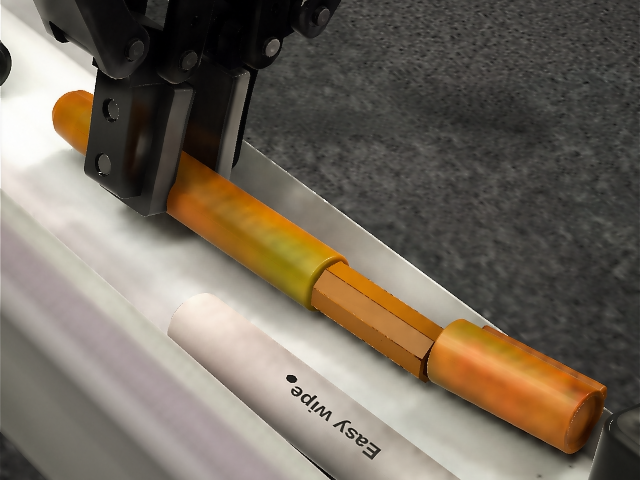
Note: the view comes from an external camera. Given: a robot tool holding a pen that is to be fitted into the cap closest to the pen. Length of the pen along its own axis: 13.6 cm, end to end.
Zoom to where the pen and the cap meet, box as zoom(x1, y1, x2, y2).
zoom(270, 250, 480, 460)
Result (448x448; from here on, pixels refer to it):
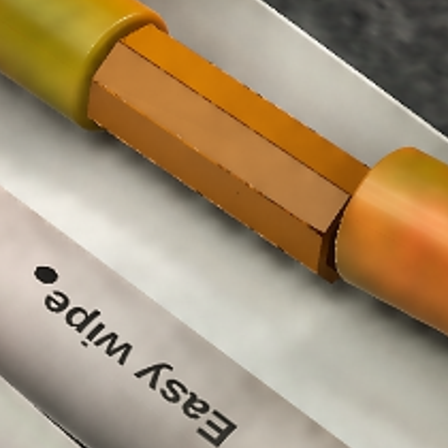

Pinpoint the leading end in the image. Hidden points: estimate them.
(358, 231)

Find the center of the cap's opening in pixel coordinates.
(379, 214)

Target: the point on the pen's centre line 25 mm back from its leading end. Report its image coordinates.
(194, 121)

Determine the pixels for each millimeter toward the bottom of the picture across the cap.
9.2

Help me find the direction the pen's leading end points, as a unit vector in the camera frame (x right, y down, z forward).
[0.71, 0.46, -0.53]

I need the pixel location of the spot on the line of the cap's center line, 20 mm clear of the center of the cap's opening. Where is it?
(237, 138)

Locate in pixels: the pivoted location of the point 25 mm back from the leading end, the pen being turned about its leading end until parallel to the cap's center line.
(184, 137)

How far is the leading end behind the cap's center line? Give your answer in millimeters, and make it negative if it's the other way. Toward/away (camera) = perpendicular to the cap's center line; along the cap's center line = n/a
2.0

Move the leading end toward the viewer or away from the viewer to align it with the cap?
toward
